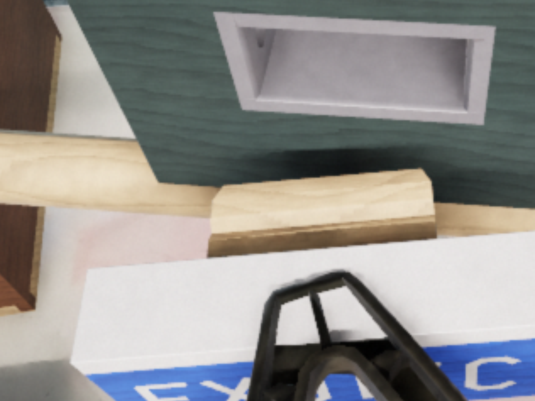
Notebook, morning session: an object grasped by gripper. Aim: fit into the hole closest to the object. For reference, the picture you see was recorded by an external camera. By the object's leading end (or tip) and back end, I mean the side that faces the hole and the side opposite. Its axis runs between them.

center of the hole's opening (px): (357, 71)
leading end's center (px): (327, 197)
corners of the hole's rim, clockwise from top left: (239, 28), (471, 40), (465, 111), (257, 98)
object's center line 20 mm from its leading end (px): (328, 292)
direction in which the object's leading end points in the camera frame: [-0.06, -0.82, 0.57]
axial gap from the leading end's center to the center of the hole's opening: 19.3 mm
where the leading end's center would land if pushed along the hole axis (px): (341, 119)
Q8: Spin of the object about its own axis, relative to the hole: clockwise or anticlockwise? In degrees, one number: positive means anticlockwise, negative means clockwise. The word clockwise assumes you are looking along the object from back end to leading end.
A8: 3
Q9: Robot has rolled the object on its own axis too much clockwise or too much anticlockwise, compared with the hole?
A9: anticlockwise
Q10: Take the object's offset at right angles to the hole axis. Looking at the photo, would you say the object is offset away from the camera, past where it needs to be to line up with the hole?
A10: Yes
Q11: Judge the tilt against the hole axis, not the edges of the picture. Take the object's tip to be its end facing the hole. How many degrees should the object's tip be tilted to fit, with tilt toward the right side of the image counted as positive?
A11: 9°
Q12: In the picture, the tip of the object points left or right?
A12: left
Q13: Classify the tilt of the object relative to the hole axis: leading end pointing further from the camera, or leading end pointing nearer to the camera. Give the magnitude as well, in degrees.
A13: further, 2 degrees
